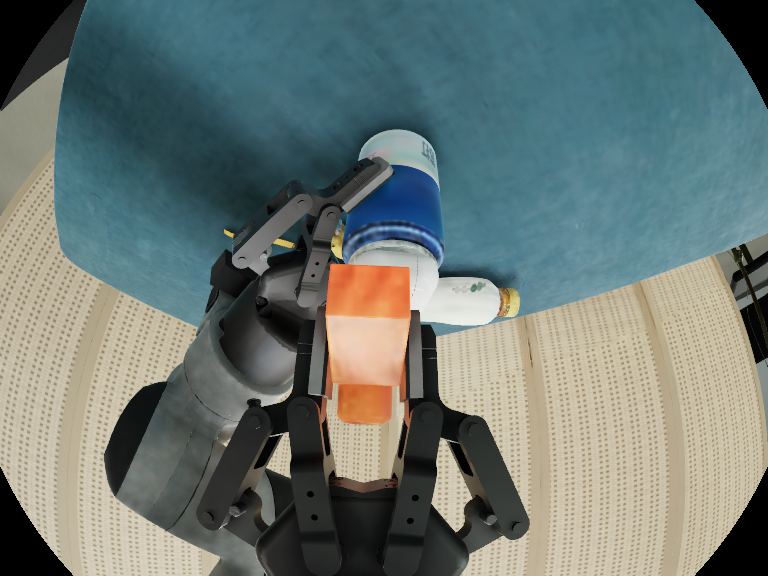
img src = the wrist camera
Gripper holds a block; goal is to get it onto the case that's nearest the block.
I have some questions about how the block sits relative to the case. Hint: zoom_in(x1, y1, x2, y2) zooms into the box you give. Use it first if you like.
zoom_in(180, 170, 540, 530)
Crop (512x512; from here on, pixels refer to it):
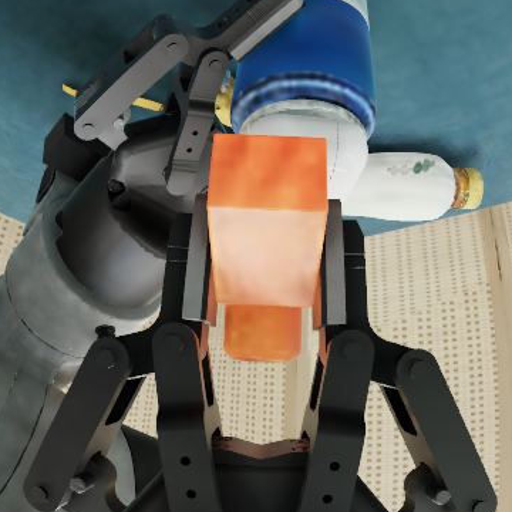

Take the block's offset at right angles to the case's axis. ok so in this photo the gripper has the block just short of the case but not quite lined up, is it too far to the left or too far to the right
too far to the left

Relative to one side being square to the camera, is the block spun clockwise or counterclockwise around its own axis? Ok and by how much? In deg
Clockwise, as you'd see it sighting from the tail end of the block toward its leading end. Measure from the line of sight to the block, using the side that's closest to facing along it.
Counterclockwise, 0.4 deg

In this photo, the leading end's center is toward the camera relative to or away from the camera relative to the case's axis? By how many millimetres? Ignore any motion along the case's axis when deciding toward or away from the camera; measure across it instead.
Toward, 24 mm

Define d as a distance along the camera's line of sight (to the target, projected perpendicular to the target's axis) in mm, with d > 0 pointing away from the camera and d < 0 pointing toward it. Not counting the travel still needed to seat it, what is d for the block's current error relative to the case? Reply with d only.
-24

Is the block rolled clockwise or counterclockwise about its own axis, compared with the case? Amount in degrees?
Counterclockwise, 3.7 deg

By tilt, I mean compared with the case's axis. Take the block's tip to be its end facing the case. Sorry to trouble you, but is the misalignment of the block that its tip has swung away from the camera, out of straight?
No

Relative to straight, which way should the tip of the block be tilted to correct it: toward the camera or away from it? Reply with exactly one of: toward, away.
away
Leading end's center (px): [269, 177]
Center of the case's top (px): [301, 191]
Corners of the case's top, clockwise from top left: [260, 160], [358, 169], [333, 215], [254, 209]
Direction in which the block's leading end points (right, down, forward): [0.02, -0.92, 0.38]
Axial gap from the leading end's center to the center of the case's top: 7 mm
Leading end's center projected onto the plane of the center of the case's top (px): [270, 158]
